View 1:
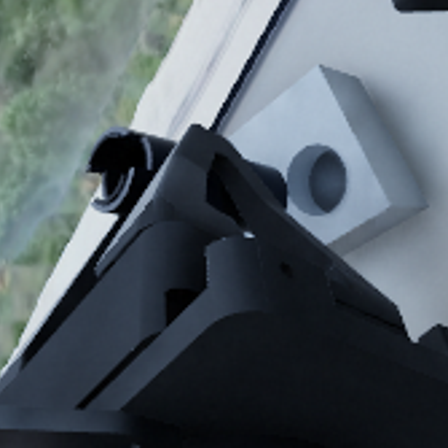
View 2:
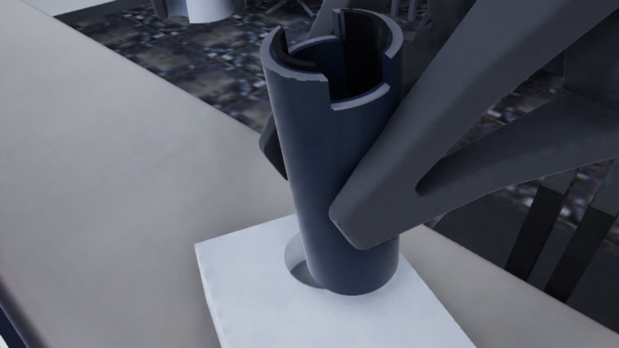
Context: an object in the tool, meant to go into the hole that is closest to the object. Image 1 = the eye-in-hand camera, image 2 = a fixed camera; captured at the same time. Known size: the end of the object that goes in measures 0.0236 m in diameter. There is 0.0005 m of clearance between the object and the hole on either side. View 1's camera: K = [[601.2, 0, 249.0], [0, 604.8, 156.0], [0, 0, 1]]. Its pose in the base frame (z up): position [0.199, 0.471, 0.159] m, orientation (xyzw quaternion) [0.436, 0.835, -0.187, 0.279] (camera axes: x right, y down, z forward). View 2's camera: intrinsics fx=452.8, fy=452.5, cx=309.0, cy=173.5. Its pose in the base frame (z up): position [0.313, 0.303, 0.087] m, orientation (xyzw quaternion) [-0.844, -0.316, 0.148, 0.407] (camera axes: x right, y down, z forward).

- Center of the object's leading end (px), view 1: (263, 200)
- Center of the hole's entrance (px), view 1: (315, 179)
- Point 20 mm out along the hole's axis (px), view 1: (281, 177)
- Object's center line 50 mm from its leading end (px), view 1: (141, 175)
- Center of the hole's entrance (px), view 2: (325, 255)
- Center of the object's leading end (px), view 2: (352, 256)
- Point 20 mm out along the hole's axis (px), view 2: (327, 205)
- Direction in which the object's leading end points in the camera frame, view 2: [0.13, 0.71, 0.69]
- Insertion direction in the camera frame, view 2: [-0.01, 0.78, 0.63]
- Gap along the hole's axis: 13.9 mm
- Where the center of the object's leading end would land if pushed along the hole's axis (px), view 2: (349, 290)
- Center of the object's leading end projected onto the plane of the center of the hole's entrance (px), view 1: (287, 201)

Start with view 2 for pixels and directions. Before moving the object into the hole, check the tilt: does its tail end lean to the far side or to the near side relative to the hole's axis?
Near side

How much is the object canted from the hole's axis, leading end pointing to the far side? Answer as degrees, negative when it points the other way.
6

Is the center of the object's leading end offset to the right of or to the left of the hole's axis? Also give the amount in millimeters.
Right, 7.4 mm

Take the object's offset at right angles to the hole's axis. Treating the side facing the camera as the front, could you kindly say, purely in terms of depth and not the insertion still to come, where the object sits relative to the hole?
In front of it

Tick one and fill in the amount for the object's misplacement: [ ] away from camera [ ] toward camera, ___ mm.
Toward camera, 11.9 mm

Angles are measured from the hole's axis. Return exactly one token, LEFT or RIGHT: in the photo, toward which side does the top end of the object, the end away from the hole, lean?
LEFT

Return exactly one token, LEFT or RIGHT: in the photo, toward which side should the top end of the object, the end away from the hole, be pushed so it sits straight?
RIGHT
